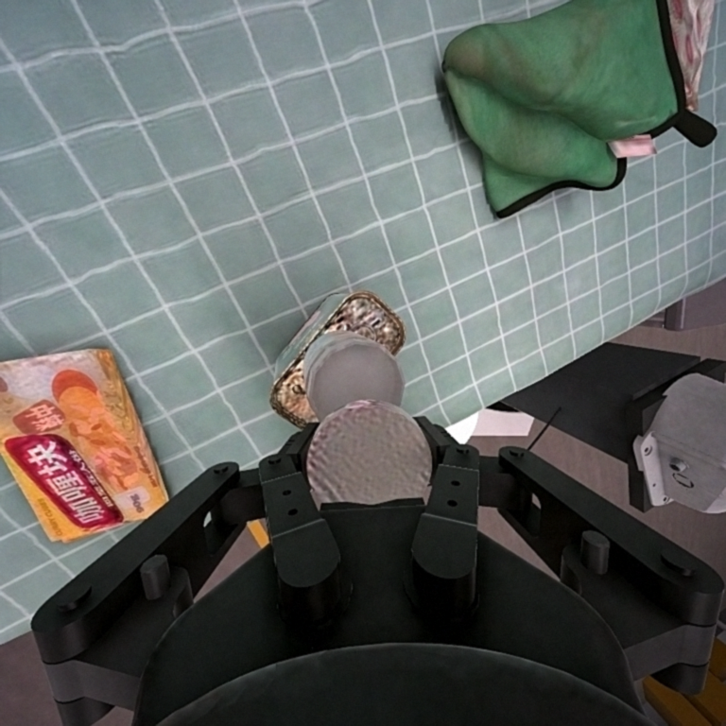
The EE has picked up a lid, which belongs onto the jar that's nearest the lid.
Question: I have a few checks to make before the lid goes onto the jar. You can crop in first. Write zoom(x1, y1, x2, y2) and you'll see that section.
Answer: zoom(180, 260, 520, 600)
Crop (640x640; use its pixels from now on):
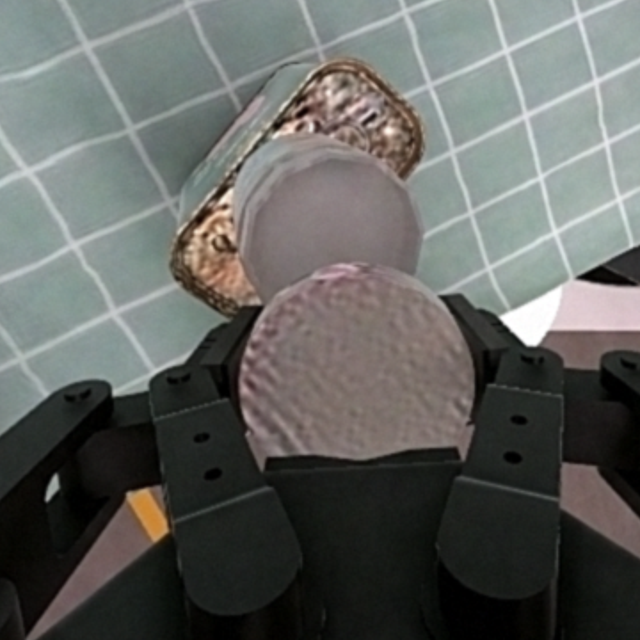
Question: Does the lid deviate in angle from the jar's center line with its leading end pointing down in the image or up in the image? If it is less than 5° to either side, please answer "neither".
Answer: neither
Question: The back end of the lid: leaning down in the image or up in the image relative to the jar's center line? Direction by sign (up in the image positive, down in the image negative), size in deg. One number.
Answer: 4
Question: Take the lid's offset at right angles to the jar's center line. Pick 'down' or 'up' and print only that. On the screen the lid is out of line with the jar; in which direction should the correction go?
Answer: up
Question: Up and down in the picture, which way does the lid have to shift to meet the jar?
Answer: Up
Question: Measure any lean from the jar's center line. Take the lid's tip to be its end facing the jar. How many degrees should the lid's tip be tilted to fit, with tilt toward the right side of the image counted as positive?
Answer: -15°
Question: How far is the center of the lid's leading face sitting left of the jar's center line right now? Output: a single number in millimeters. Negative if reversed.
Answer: -1.0
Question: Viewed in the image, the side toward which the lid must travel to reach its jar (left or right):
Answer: Left
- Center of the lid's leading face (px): (355, 367)
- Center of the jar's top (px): (337, 245)
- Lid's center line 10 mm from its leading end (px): (357, 389)
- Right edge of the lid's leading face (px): (464, 364)
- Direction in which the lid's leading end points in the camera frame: [-0.01, -0.18, 0.98]
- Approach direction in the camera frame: [-0.27, -0.24, 0.93]
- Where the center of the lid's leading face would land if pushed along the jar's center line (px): (341, 340)
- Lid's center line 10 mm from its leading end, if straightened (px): (368, 390)
